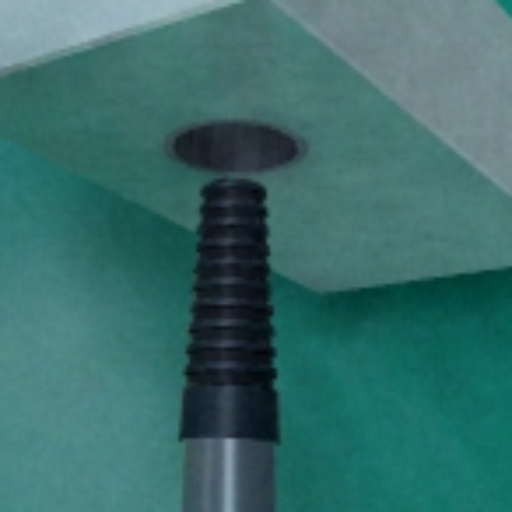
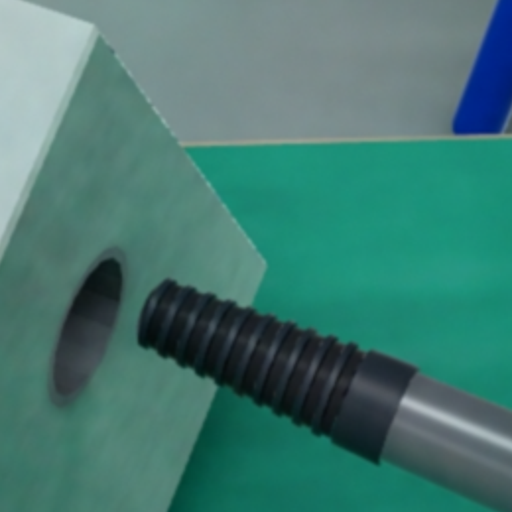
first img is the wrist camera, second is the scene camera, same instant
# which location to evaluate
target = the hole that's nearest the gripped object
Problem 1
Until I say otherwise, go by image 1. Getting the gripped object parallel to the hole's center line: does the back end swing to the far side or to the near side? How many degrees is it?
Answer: Near side, 4°
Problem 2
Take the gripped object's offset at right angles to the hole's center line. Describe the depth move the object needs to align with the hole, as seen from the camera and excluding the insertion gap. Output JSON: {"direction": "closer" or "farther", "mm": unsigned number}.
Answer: {"direction": "farther", "mm": 6.8}
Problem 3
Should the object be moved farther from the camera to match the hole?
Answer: Yes
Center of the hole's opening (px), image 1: (235, 148)
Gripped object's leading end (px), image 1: (234, 183)
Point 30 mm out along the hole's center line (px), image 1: (230, 374)
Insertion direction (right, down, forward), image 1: [0.04, -0.87, 0.49]
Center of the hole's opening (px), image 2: (88, 327)
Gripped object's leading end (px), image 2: (148, 309)
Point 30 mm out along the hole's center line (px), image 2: (323, 416)
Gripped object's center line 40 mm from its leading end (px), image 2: (474, 449)
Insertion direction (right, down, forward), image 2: [-0.91, -0.33, 0.23]
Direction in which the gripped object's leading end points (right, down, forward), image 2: [-0.91, -0.38, 0.18]
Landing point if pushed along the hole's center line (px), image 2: (88, 287)
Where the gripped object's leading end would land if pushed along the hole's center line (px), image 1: (235, 128)
